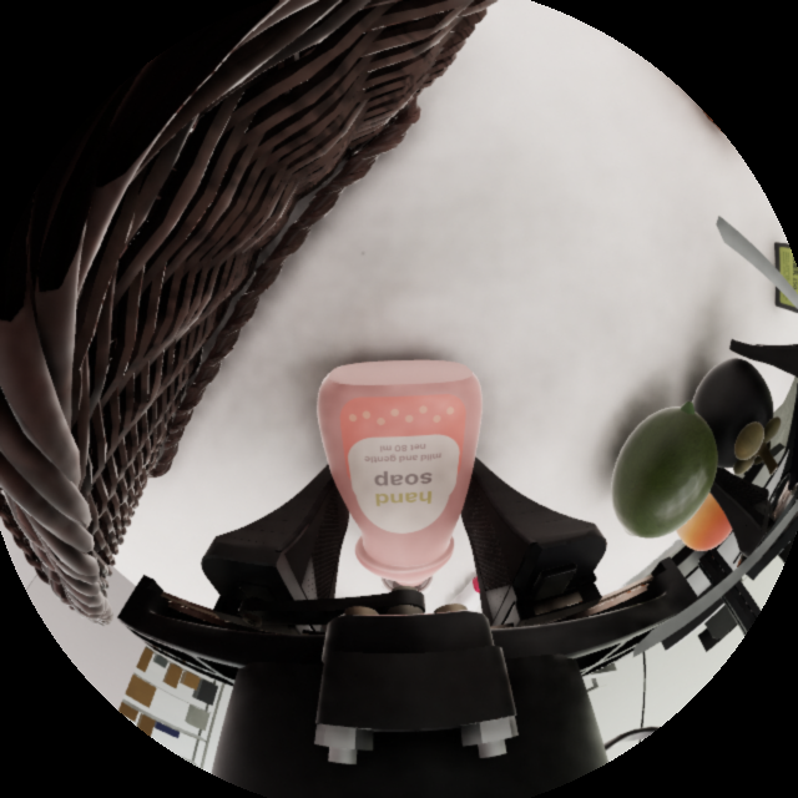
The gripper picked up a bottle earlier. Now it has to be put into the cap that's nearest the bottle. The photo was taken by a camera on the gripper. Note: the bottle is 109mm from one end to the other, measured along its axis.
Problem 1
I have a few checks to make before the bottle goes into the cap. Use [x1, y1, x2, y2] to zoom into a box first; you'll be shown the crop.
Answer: [320, 460, 480, 620]
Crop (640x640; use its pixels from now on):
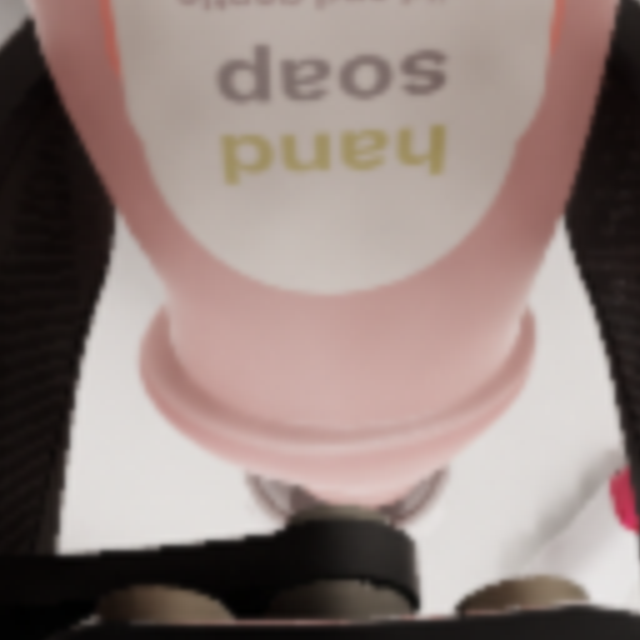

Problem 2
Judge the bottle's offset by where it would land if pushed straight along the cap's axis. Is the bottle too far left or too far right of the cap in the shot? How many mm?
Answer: Right, 1.6 mm

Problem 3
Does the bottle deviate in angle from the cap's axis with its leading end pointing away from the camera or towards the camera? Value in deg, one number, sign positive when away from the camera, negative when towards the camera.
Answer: 1

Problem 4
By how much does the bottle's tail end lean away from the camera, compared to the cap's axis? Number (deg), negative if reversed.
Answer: -1

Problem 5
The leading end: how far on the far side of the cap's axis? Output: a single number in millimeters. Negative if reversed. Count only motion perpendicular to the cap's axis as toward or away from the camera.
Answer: -1.3

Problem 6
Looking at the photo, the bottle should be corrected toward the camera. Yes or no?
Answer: No
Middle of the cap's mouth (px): [346, 455]
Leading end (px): [359, 449]
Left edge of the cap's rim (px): [256, 454]
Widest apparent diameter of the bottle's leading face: 143 px
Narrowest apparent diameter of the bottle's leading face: 112 px
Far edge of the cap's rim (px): [347, 386]
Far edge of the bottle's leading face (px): [358, 394]
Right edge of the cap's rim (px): [437, 453]
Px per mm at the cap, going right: 7.4
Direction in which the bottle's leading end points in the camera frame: [0.02, 0.92, 0.38]
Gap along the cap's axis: 3.4 mm
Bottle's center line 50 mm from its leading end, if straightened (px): [360, 187]
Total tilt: 1 deg
